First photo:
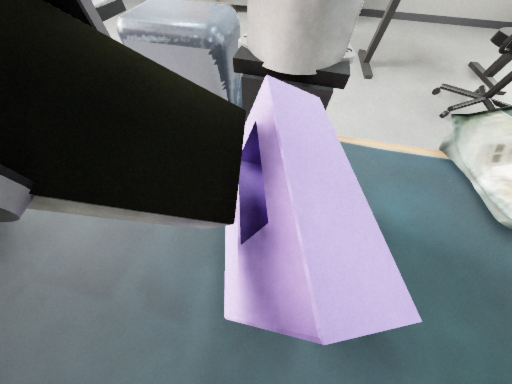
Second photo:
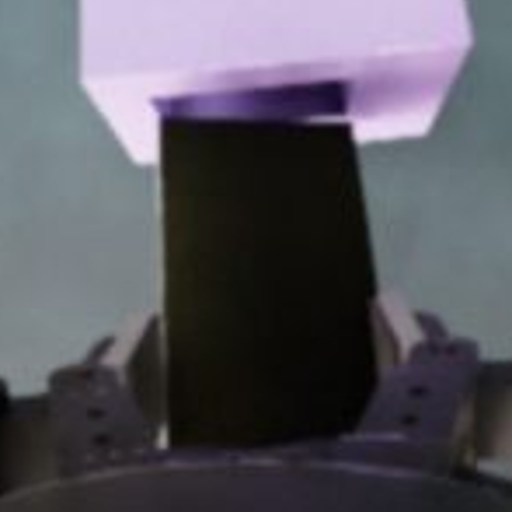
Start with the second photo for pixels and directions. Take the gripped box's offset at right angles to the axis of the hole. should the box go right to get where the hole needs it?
yes
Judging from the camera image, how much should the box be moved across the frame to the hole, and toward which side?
2.1 mm toward the right
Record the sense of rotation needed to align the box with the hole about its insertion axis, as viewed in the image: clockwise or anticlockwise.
anticlockwise
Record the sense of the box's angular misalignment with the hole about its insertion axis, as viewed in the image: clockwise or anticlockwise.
clockwise
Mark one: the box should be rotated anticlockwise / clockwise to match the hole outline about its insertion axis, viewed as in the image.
anticlockwise
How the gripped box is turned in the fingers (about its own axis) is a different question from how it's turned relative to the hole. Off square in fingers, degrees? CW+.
+13.9°
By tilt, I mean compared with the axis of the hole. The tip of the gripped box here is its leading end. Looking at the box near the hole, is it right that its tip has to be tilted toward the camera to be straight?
Yes
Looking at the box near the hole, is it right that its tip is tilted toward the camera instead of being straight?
No
